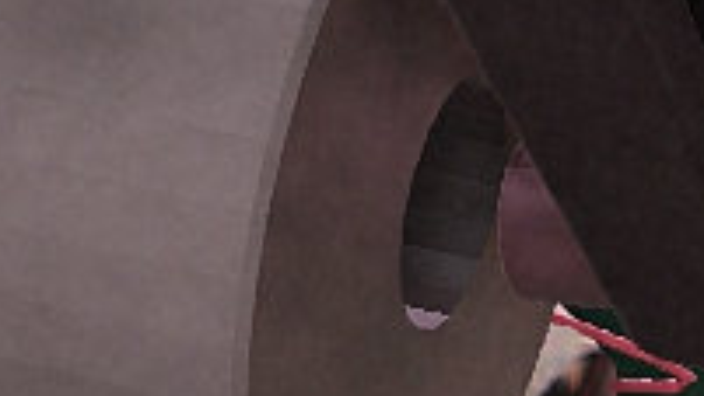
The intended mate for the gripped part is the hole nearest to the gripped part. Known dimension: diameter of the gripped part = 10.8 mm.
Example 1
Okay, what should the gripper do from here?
Swing the gripped part's rear end 7 degrees toward the bottom of the picture and 4 degrees further from the camera, pivoting on its leading end. Move the gripped part 4.0 mm nearer to the camera. Then guide it straight in.

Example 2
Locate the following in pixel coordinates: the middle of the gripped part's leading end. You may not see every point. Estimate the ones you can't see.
[529, 211]

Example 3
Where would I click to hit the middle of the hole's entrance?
[455, 200]

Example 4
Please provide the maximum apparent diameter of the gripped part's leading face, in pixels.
178

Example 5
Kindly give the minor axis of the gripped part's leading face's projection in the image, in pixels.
67

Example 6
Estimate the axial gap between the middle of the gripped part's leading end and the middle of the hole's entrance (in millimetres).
3.3

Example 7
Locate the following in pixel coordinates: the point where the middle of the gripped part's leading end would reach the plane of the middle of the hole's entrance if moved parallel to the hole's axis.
[478, 199]
